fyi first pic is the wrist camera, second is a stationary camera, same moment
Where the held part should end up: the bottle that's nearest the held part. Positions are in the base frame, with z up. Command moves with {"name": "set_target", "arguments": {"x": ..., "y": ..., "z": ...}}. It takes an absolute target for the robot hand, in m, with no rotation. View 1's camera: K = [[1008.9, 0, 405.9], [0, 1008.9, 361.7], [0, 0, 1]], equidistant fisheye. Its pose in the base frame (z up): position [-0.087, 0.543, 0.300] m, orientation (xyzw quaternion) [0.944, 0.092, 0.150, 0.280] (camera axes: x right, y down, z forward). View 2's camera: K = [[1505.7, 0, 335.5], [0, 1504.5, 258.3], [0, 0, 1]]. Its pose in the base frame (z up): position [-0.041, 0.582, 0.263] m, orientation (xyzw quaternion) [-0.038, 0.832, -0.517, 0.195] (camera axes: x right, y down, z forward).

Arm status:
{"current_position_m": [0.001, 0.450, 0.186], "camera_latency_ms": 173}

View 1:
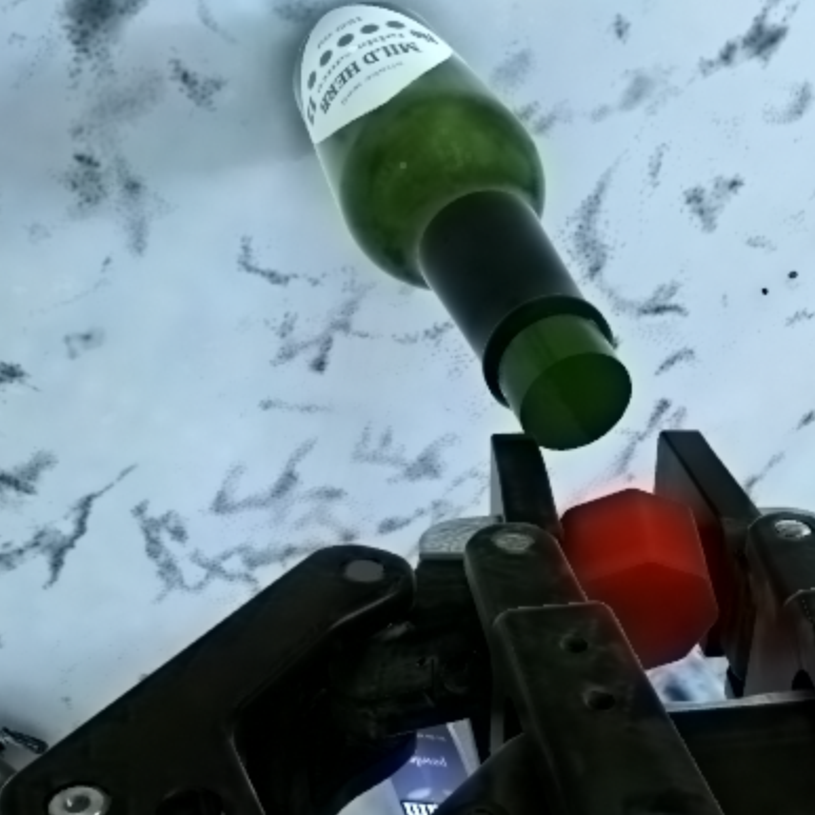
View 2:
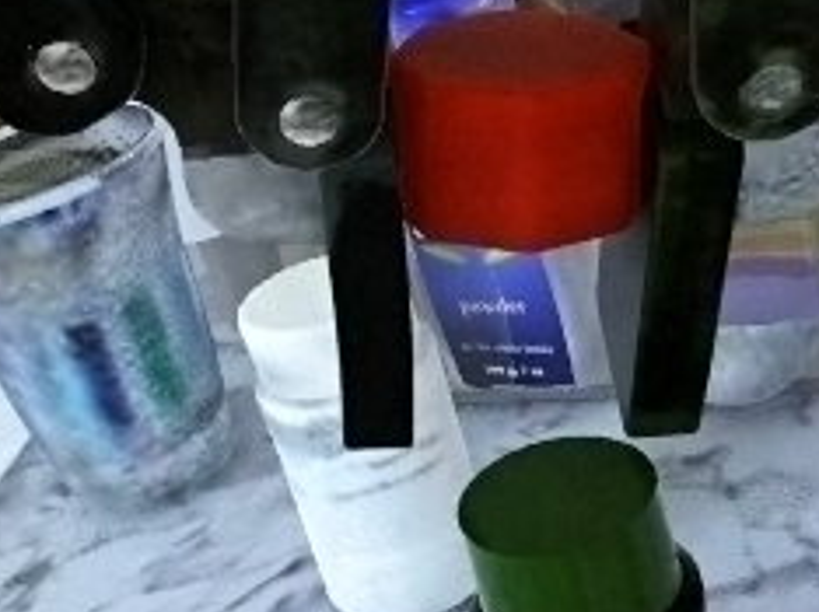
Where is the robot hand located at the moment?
[0.001, 0.450, 0.186]

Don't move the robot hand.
{"name": "set_target", "arguments": {"x": 0.001, "y": 0.450, "z": 0.186}}

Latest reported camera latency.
173 ms
